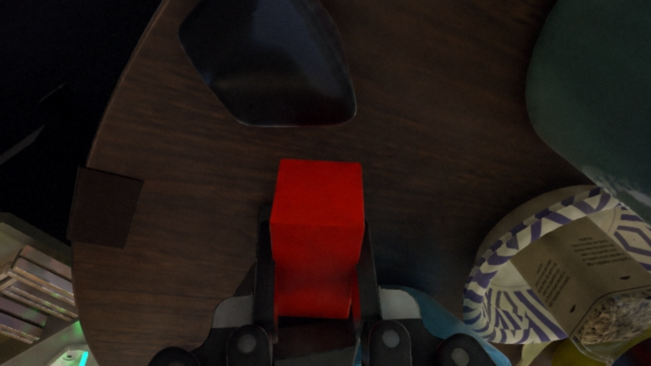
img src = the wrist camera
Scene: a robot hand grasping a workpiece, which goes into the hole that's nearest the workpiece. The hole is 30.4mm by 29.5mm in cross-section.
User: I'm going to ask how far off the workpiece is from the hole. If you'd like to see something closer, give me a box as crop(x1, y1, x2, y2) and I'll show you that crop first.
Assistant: crop(160, 66, 460, 366)
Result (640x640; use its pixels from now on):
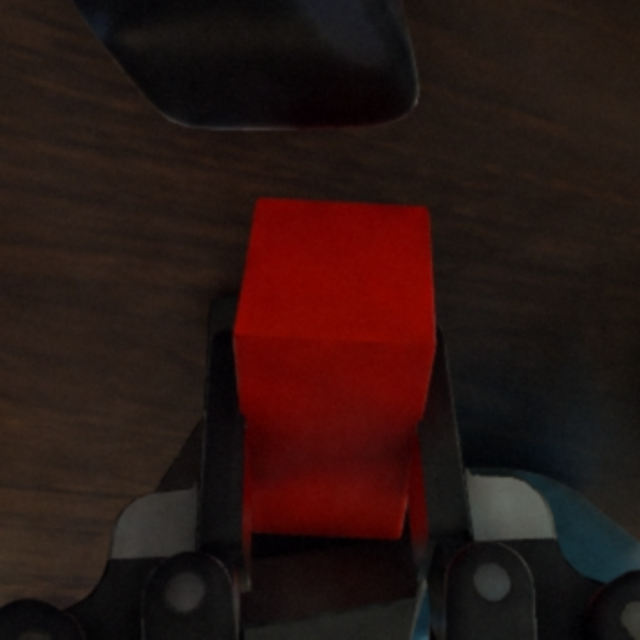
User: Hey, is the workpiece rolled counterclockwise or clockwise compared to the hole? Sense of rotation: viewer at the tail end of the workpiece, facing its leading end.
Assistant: Clockwise
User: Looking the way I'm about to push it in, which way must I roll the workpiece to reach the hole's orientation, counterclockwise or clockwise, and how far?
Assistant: Counterclockwise, 12°.
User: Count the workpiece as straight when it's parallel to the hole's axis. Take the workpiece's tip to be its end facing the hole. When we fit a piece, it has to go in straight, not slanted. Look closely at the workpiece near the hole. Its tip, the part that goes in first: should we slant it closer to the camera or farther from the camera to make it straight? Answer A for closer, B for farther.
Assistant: A
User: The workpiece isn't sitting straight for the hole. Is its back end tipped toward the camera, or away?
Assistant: Toward
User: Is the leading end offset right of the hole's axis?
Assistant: Yes
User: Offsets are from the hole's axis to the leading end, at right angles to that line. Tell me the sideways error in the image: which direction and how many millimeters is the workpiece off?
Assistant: Right, 4.5 mm
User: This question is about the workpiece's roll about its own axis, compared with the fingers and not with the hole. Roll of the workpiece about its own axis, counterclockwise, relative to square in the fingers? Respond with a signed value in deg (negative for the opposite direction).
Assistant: -5
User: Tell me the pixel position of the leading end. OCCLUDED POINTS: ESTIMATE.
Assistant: (329, 468)
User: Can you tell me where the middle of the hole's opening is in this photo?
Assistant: (306, 483)
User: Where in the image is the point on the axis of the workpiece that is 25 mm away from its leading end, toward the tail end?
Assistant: (332, 396)
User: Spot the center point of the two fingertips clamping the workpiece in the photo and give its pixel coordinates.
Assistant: (325, 353)
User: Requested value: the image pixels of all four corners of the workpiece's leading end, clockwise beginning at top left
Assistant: (266, 404), (399, 411), (400, 542), (250, 534)
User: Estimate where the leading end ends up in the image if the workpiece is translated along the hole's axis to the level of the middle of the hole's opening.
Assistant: (328, 484)
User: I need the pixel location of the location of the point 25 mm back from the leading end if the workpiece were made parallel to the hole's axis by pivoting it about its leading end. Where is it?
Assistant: (334, 384)
